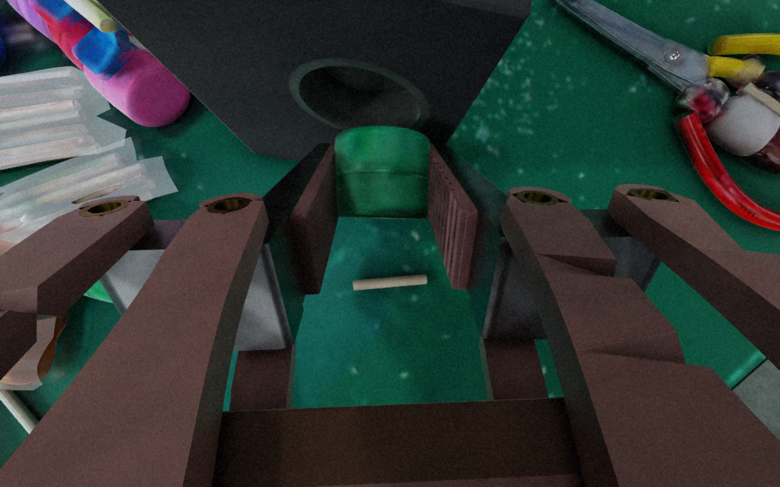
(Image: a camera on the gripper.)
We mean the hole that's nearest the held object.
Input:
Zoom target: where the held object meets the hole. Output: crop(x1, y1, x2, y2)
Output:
crop(240, 0, 540, 300)
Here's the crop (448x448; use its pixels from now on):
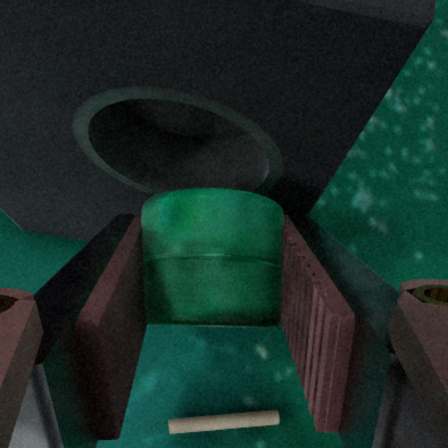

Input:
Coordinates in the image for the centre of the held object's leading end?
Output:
(213, 207)

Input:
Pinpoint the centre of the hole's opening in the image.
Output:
(179, 158)

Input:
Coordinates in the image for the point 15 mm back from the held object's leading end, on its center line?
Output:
(211, 275)

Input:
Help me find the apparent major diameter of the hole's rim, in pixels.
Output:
185

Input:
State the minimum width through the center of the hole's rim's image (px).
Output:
92

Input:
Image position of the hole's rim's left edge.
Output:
(88, 138)

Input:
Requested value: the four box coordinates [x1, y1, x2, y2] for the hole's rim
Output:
[88, 98, 268, 199]

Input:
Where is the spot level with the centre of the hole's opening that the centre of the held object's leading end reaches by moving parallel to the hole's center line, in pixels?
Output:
(217, 181)

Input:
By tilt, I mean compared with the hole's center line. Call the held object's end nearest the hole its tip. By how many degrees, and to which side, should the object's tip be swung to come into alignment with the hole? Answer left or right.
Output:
8 degrees, right

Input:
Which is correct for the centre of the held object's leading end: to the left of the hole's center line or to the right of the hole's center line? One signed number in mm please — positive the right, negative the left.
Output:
8.8

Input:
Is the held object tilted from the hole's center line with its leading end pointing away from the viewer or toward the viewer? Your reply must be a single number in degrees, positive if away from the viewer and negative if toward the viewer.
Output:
-8

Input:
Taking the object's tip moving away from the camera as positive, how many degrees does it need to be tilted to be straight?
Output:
8°

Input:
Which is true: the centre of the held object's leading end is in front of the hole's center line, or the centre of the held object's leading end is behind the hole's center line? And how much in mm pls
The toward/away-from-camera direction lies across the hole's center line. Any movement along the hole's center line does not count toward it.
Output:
6.4 mm behind

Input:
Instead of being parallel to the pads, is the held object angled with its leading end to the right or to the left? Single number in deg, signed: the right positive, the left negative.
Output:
3
